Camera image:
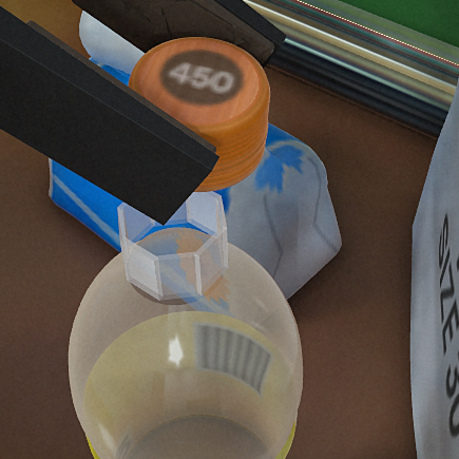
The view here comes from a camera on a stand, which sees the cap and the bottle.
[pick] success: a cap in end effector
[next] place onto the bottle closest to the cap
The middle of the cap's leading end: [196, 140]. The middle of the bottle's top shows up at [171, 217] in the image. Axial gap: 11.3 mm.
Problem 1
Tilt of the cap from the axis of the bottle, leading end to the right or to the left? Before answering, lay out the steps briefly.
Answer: Leading end at [196, 140]
10 mm back along its center line: [198, 109]
If it were straight, that would be at [194, 108]
The difference has a component of 3.5 px to the right
At about 4.47 px/mm, that's 3.5 / 4.47 = 0.8 mm
Its rear end leans asin(0.8 / 10) = 5° that way, so its leading end points to the left
So: Left
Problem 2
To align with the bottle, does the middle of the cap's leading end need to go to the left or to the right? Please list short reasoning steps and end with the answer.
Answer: Leading end at [196, 140], bottle at [171, 217]
Gap along the axis ≈ 11.3 mm
Pushed straight on, it lands at [198, 175]
Its miss has a component of 30.4 px to the right
Scale that way ≈ 4.21 px/mm
Offset = 30.4 / 4.21 = 7.2 mm
So: Left
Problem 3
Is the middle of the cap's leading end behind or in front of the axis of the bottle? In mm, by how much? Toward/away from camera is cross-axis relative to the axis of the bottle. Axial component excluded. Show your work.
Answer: Leading end at [196, 140], bottle at [171, 217]
Gap along the axis ≈ 11.3 mm
Pushed straight on, it lands at [198, 175]
Its miss has a component of 40.3 px away from the viewer
Scale that way ≈ 3.09 px/mm
Offset = 40.3 / 3.09 = 13.0 mm
So: Behind, 13.0 mm
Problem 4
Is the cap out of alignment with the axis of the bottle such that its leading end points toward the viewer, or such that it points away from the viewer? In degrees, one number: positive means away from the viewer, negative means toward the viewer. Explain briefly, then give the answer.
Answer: If it were straight, the cap would be seen about 46° from end-on
It's seen about 43° from end-on
Its rear end leans 46 - 43 = 3° toward the viewer, so its leading end points away from the viewer
So: 3
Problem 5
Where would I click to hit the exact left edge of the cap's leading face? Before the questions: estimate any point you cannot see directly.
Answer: [127, 142]
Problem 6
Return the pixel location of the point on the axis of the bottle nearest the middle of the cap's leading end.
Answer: [168, 184]
